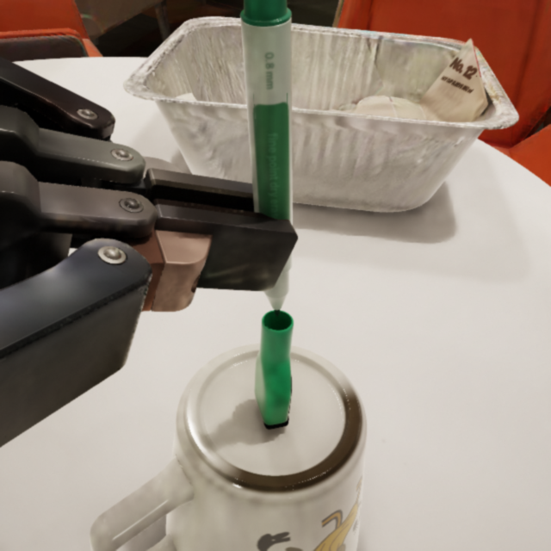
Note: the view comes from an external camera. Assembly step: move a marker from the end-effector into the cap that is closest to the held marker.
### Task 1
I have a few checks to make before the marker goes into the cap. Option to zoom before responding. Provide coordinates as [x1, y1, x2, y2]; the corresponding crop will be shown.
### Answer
[230, 280, 330, 380]
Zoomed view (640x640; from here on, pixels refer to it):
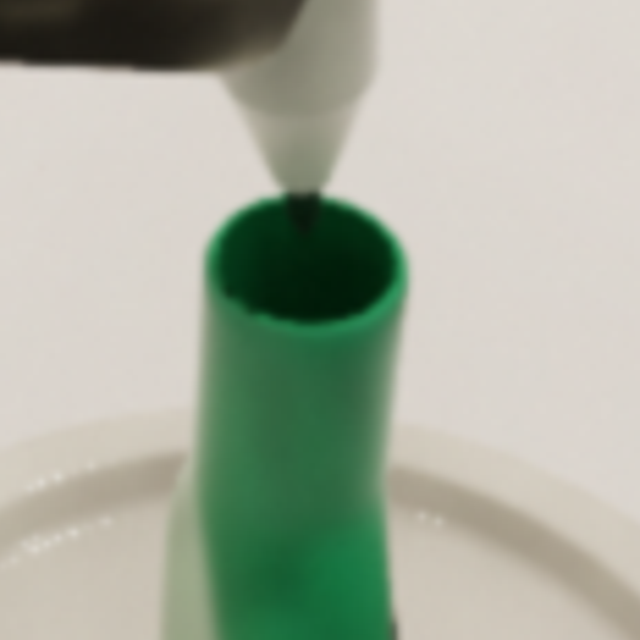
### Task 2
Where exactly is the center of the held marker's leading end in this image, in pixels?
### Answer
(304, 236)
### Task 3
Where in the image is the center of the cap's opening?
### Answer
(306, 260)
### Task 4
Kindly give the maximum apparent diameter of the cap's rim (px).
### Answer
180 px
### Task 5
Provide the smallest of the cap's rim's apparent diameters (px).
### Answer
124 px
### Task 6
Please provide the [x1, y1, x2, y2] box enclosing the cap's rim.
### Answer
[216, 199, 396, 324]
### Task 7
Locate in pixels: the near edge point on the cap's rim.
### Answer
(301, 324)
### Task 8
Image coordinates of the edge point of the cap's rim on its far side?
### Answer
(312, 199)
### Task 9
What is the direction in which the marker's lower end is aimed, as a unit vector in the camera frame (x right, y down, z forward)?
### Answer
[0.03, 0.69, 0.72]
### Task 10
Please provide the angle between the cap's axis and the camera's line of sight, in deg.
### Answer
46 degrees
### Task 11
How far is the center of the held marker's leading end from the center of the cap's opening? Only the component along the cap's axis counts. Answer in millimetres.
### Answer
1.4 mm
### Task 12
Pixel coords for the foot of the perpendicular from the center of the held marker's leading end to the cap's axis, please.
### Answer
(308, 240)
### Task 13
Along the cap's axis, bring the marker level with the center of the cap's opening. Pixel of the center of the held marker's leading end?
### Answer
(302, 256)
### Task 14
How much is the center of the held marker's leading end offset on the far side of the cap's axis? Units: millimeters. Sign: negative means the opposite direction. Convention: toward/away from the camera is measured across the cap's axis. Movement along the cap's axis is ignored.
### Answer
0.2
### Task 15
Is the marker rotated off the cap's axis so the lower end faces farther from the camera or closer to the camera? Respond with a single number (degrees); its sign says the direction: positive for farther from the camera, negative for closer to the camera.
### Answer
8
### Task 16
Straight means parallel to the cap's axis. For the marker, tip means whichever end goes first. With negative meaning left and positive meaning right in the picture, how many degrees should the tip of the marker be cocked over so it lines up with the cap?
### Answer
-4°
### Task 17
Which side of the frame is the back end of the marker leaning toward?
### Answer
Left
